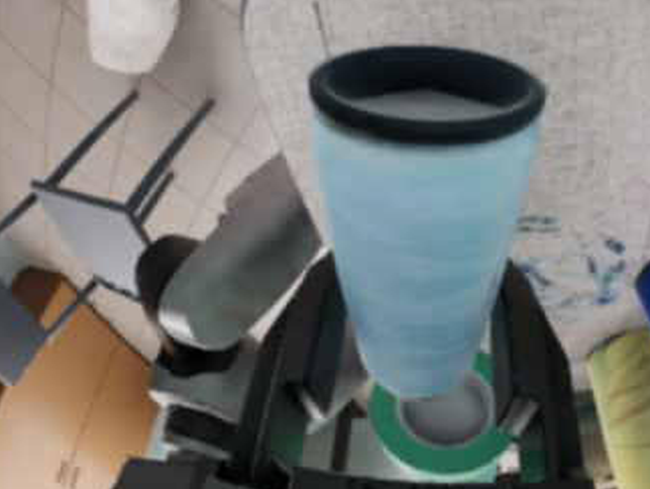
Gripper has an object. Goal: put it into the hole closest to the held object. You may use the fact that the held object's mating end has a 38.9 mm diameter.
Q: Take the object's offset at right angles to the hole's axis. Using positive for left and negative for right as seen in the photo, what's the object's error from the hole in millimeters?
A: +10.9 mm

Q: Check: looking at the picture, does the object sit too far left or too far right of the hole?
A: Too far left

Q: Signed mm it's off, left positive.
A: 10.9 mm

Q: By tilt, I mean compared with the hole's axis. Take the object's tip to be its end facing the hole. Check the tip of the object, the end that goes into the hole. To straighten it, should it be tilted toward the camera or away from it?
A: Away from it

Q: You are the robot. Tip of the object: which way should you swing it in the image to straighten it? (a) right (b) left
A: a
